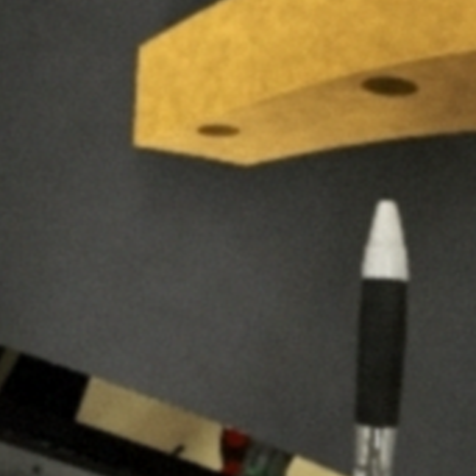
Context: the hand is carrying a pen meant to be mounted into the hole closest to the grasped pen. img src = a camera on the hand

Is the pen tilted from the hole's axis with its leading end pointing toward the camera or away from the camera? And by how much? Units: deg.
1 degree toward
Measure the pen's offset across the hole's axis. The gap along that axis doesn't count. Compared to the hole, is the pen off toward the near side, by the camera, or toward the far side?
Toward the far side, 9 mm.
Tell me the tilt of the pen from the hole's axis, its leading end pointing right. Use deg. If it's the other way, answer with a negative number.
-1
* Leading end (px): [387, 201]
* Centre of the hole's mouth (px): [389, 86]
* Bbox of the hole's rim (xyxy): [361, 76, 418, 96]
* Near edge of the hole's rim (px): [389, 76]
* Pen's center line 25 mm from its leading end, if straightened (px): [381, 305]
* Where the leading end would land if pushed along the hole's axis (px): [390, 100]
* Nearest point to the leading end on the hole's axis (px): [386, 193]
